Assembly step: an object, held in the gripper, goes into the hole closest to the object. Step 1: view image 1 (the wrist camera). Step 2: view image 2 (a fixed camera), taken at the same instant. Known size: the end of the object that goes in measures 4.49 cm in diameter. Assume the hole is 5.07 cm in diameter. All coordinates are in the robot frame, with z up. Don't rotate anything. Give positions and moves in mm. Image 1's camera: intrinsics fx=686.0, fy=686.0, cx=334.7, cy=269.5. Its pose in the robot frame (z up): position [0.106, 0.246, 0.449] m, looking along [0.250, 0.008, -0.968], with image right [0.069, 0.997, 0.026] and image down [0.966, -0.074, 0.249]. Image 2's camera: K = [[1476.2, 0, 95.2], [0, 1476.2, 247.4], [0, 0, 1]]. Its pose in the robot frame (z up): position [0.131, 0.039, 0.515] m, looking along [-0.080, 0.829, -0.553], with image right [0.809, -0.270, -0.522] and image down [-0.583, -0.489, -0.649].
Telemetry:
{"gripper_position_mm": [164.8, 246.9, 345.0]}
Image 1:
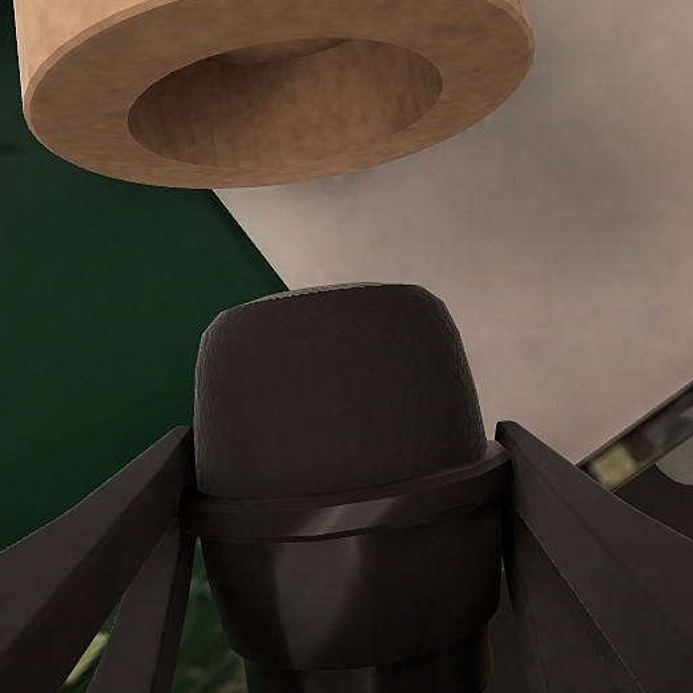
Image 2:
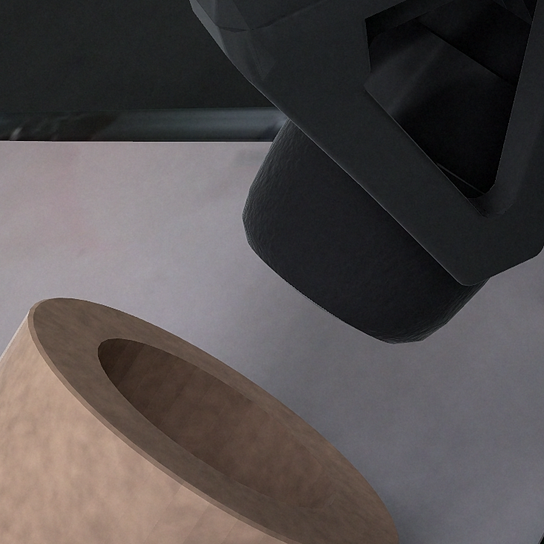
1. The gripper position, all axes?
[164.8, 246.9, 345.0]

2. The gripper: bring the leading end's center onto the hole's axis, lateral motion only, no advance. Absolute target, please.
[163.3, 246.1, 348.8]
